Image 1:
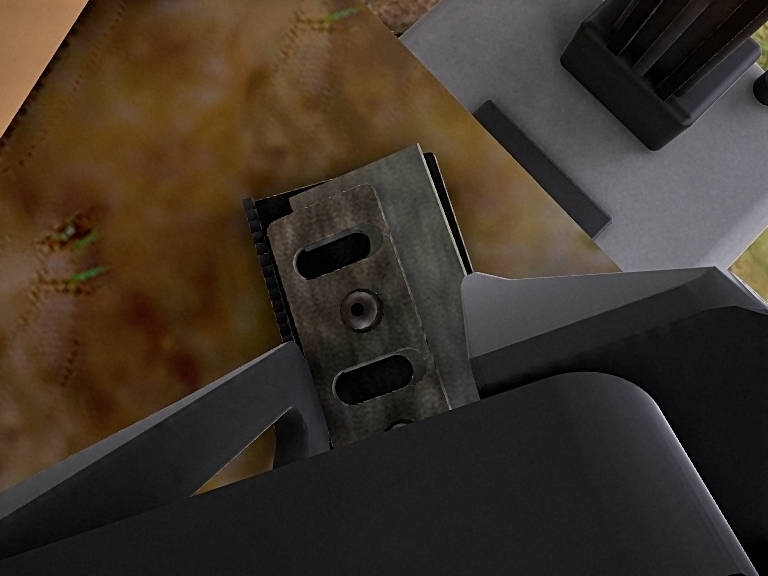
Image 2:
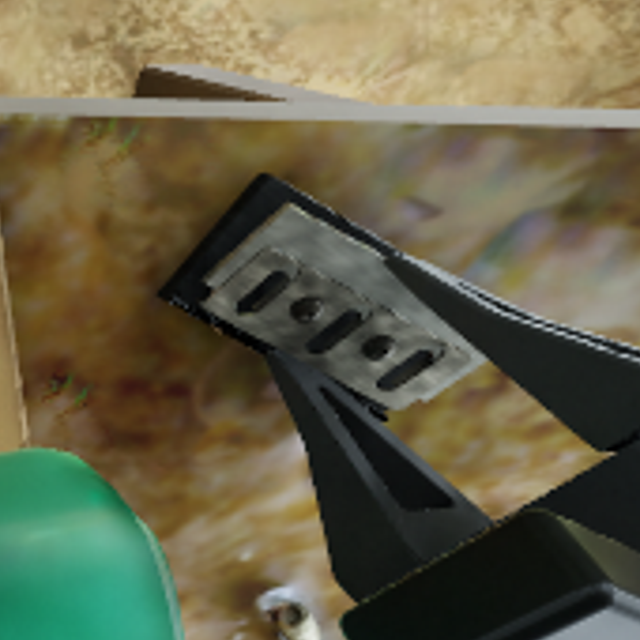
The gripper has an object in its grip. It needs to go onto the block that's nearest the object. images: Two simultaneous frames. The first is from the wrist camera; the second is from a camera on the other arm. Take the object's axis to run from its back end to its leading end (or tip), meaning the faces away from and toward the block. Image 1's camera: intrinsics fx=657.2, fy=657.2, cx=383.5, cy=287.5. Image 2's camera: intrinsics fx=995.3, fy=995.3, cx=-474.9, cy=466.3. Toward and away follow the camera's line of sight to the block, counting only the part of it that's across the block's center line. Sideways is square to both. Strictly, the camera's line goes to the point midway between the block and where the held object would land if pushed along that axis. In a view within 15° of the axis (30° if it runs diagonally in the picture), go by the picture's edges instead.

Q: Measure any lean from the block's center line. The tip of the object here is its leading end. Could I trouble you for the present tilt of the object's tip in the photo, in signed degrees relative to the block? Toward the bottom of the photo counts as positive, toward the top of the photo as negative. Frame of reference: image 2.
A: -16°
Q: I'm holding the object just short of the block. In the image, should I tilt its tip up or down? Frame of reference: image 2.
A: Down
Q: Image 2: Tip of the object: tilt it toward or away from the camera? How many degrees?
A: Toward, 4°
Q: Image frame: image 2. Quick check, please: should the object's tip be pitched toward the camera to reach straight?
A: Yes
